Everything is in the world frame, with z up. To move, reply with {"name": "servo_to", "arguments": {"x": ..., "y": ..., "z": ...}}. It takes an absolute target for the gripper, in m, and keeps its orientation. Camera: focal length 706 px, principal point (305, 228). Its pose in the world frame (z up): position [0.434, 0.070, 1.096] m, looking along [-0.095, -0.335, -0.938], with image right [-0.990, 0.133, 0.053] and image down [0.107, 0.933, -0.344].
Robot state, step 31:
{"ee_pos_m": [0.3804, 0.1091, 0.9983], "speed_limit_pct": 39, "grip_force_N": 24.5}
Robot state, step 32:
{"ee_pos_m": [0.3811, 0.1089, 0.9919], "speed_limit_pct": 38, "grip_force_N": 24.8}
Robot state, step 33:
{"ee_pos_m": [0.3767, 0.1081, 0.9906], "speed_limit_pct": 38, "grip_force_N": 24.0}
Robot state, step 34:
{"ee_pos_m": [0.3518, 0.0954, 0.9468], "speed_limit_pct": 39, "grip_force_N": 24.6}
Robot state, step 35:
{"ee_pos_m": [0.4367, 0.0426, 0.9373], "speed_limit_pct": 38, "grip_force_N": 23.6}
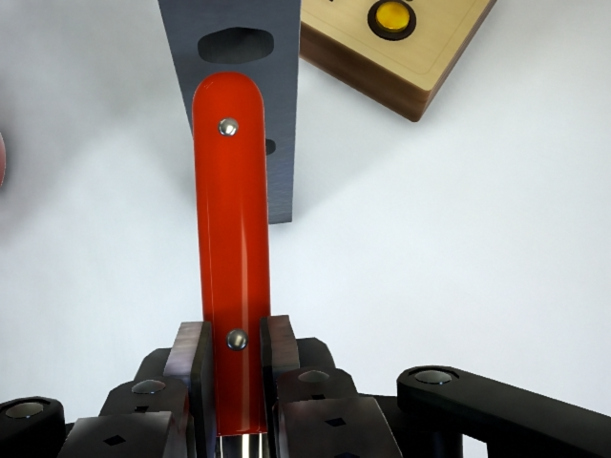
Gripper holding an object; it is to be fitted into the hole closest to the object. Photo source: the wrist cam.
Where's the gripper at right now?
[0.4367, 0.0426, 0.9373]
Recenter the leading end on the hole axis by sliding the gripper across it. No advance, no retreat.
{"name": "servo_to", "arguments": {"x": 0.4334, "y": 0.0426, "z": 0.9313}}
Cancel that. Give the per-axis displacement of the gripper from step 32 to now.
[0.0556, -0.0663, -0.0546]
